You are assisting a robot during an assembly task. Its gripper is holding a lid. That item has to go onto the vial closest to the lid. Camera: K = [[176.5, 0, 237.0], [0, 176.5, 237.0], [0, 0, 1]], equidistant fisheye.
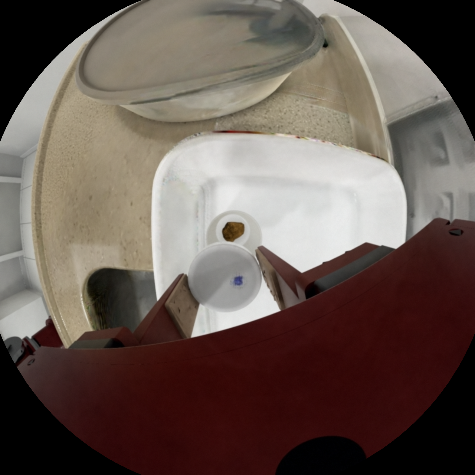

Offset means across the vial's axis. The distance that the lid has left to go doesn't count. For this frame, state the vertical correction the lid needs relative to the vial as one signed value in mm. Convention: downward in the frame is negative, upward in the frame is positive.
+20 mm
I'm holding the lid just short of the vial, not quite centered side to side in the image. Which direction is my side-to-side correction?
Rightward.
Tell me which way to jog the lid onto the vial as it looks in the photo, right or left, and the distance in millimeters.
Right, 6 millimeters
